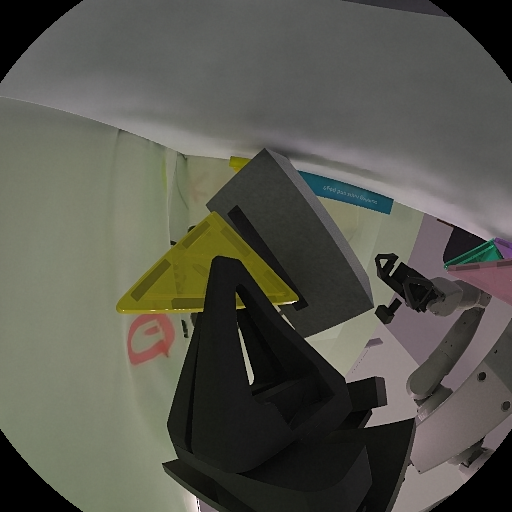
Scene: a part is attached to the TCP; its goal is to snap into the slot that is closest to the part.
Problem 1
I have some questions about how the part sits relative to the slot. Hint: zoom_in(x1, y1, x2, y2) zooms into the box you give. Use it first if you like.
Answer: zoom_in(140, 120, 360, 340)
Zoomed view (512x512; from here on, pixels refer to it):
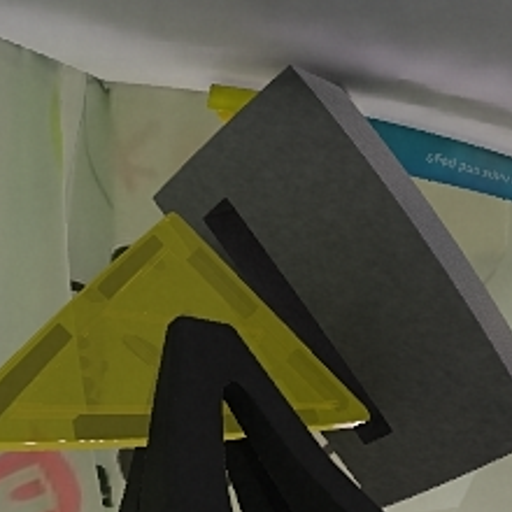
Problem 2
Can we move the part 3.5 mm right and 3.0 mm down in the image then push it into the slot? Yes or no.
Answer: No. Tilt the part's back end 6 deg left and 15 deg up in the image, pivoting on its leading end. Then make that move, and push it straight in.
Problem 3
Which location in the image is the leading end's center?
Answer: (271, 323)
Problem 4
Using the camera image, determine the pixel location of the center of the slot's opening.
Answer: (298, 325)
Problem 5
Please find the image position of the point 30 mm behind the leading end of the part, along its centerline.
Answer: (229, 407)
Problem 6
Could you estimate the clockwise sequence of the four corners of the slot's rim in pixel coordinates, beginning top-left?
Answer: (202, 218), (226, 196), (393, 431), (365, 445)
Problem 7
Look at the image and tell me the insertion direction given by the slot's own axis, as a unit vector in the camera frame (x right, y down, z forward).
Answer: [0.39, -0.30, 0.87]
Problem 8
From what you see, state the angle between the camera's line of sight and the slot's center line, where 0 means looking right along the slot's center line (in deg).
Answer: 28 deg
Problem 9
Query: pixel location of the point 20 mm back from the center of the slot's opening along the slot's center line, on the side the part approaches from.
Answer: (267, 353)
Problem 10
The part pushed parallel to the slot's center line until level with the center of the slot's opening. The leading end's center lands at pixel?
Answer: (285, 312)
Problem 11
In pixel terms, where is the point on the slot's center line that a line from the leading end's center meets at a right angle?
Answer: (285, 337)
